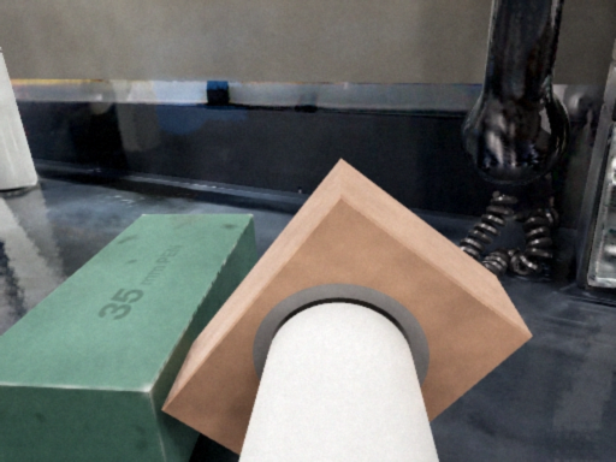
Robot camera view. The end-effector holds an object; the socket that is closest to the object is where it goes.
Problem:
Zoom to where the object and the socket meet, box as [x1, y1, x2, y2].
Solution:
[210, 202, 470, 462]
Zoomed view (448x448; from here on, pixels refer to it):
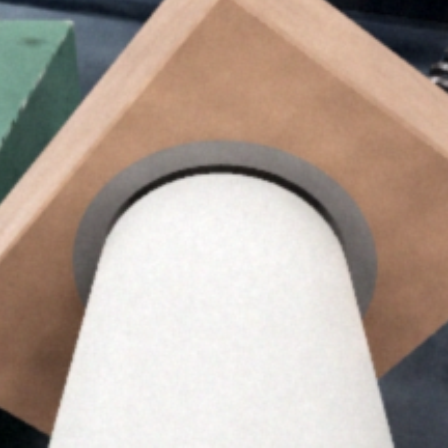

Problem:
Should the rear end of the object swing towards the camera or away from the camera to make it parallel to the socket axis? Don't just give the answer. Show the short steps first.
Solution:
Leading end at (222, 283)
20 mm back along its center line: (221, 360)
If it were straight, that would be at (221, 371)
The difference has a component of 10.7 px towards the camera
At about 5.03 px/mm, that's 10.7 / 5.03 = 2.1 mm
Its rear end leans asin(2.1 / 20) = 6° that way, so its leading end points away from the camera
Final answer: Away

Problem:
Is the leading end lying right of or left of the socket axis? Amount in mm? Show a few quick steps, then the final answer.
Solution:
Leading end at (222, 283), socket at (222, 272)
Gap along the axis ≈ 2.5 mm
Pushed straight in, it lands at (222, 274)
Its miss has a component of 0.7 px left
Scale that way ≈ 5.66 px/mm
Offset = 0.7 / 5.66 = 0.1 mm
Final answer: 0.1 mm left
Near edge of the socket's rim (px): (223, 164)
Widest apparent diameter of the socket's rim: 251 px
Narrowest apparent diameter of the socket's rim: 202 px
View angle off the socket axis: 39°
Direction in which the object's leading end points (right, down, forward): [0.07, -0.30, 0.95]
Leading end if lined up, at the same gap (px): (222, 281)
